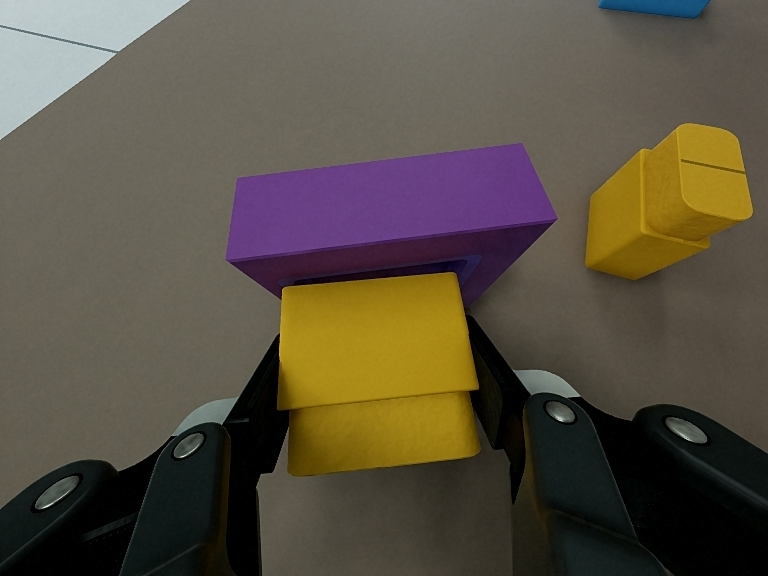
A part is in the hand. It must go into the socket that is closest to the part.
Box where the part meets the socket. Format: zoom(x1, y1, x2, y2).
zoom(160, 140, 570, 550)
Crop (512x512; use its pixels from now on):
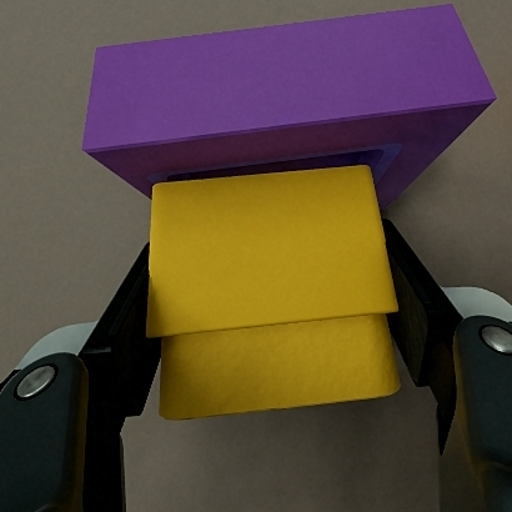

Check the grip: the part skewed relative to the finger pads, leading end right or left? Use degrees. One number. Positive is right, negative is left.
-1

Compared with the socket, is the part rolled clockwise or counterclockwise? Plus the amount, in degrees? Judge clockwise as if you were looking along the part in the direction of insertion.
Clockwise, 2°

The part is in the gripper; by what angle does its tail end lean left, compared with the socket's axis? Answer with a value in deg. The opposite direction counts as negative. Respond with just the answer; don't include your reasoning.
1

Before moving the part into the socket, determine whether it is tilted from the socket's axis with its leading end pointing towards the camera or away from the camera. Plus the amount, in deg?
0°

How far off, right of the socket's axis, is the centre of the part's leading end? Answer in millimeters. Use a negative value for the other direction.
-5

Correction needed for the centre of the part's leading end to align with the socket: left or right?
Right

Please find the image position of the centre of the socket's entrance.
(278, 182)

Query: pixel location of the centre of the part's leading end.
(264, 191)

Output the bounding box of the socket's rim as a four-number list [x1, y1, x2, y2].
[163, 147, 387, 208]

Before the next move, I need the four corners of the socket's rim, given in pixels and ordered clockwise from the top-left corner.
(163, 175), (387, 147), (362, 188), (197, 208)

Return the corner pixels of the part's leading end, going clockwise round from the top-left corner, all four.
(149, 183), (372, 163), (349, 198), (182, 213)

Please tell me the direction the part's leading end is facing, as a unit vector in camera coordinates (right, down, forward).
[-0.10, -0.93, 0.36]

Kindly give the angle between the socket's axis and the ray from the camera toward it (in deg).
68°

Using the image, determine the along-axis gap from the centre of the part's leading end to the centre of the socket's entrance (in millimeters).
3 mm

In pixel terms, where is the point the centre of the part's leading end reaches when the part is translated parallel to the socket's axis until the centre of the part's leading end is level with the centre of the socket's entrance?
(264, 184)

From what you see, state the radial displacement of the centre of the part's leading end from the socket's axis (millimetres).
5 mm
